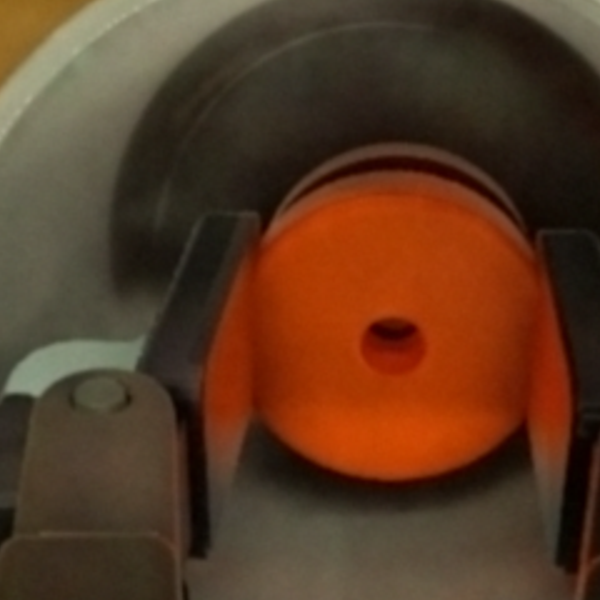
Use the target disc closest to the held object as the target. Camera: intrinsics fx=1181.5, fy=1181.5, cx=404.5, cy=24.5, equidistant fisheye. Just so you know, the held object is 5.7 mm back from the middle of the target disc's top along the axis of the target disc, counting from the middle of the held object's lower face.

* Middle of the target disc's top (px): (396, 298)
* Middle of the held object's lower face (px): (393, 312)
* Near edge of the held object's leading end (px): (394, 167)
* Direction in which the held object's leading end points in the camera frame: [0.00, -0.16, 0.99]
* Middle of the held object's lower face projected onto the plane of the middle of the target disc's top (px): (393, 298)

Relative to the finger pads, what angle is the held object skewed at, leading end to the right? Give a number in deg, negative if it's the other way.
-1

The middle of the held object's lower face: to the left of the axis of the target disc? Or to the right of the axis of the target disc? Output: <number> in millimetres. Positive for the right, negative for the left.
-0.4

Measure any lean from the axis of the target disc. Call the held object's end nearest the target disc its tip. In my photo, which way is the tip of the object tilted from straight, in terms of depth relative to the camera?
Toward the camera

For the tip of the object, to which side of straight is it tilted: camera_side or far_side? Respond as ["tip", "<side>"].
["tip", "camera_side"]
